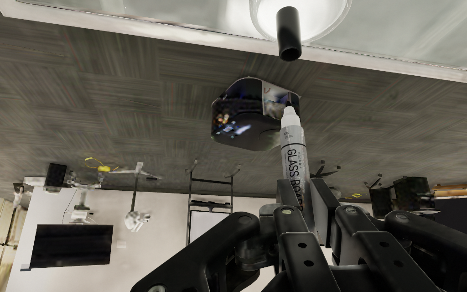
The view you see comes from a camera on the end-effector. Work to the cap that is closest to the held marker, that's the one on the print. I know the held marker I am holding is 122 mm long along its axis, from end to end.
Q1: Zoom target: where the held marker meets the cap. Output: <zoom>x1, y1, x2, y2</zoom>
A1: <zoom>220, 0, 370, 150</zoom>
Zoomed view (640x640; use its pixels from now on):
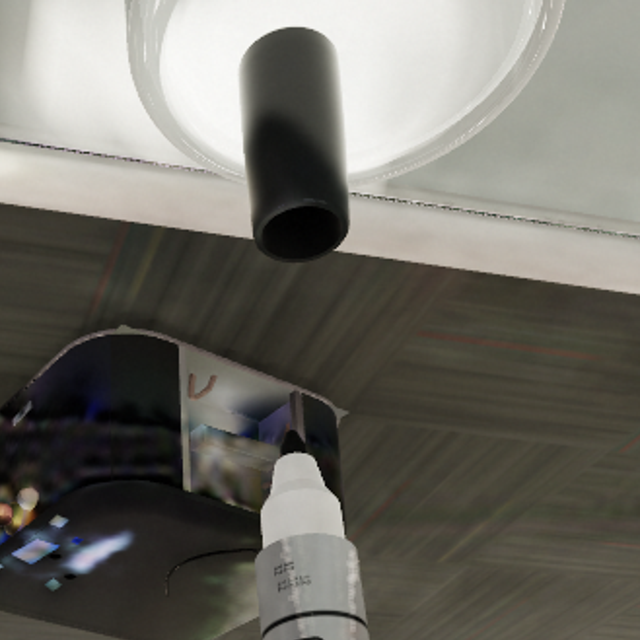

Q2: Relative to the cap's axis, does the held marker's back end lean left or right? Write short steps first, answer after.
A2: Leading end at (291, 431)
30 mm back along its center line: (309, 592)
If it were straight, that would be at (303, 600)
The difference has a component of 6.4 px right
At about 6.65 px/mm, that's 6.4 / 6.65 = 1.0 mm
Its back end leans asin(1.0 / 30) = 2° that way, so its leading end points left
=> right

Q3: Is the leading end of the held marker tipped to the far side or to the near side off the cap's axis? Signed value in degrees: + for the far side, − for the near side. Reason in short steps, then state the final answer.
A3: If it were straight, the held marker would be seen about 60° from end-on
It's seen about 55° from end-on
Its back end leans 60 - 55 = 5° to the near side, so its leading end points to the far side
=> 5

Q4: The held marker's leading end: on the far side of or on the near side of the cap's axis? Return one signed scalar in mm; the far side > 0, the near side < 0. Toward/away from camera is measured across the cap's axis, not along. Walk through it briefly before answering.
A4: Leading end at (291, 431), cap at (301, 233)
Gap along the axis ≈ 34.6 mm
Pushed straight in, it lands at (278, 259)
Its miss has a component of 22.7 px to the far side
Scale that way ≈ 3.77 px/mm
Offset = 22.7 / 3.77 = 6.0 mm
=> 6.0

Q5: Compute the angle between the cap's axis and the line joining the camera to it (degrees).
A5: 51°

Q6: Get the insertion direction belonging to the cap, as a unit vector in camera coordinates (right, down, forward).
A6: [0.01, -0.93, 0.37]

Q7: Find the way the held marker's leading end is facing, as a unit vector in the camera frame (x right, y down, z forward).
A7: [-0.01, -0.89, 0.46]
